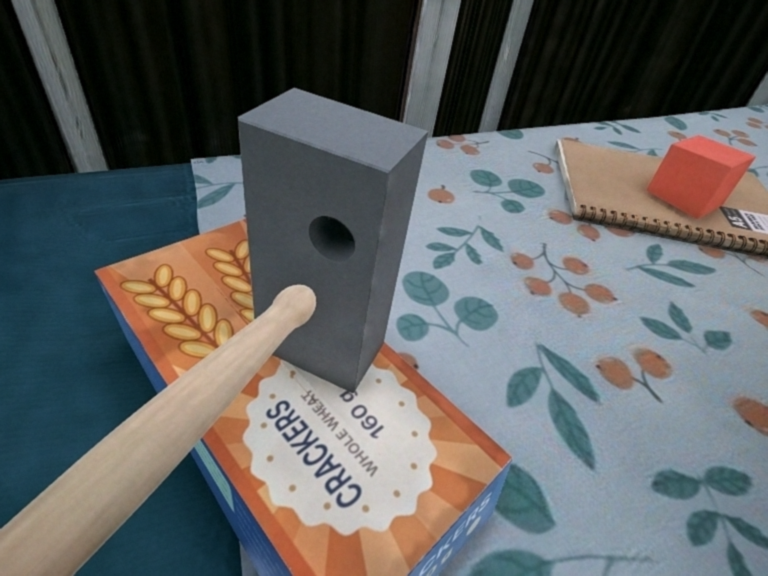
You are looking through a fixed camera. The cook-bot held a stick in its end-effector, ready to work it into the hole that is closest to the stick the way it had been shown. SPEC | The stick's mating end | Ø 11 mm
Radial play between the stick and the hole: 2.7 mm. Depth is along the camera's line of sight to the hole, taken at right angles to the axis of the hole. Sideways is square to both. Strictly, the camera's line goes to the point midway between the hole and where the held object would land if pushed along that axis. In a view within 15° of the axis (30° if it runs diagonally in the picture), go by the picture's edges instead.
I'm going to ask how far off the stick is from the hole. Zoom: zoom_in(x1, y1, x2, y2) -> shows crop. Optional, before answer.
zoom_in(220, 210, 450, 440)
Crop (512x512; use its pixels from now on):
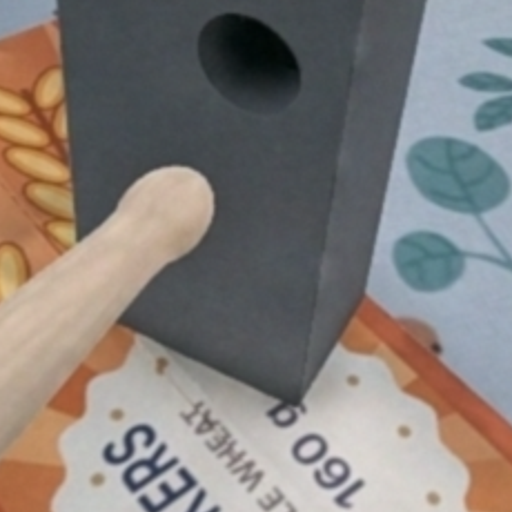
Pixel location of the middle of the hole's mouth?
x=248, y=65
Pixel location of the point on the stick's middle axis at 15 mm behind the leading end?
x=122, y=255
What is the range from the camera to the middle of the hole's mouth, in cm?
14.7 cm
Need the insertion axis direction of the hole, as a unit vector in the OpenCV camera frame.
[0.41, -0.59, 0.70]
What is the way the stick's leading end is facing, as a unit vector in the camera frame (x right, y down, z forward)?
[0.55, -0.61, 0.57]
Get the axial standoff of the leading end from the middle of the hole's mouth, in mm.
19
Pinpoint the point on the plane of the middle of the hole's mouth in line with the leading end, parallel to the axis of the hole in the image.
x=267, y=104
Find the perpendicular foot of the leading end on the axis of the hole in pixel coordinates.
x=178, y=139
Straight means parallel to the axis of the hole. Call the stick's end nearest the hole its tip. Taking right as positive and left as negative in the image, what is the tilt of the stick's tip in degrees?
4.2°
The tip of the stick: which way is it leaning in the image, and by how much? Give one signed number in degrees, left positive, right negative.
-4.2°
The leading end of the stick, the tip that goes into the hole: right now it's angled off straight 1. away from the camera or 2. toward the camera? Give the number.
2
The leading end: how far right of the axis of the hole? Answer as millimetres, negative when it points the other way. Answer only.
+6
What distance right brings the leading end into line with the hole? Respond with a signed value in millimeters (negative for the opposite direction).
-6
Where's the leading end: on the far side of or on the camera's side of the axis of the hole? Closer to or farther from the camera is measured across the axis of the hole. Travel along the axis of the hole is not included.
Far side
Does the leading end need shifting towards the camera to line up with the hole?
Yes
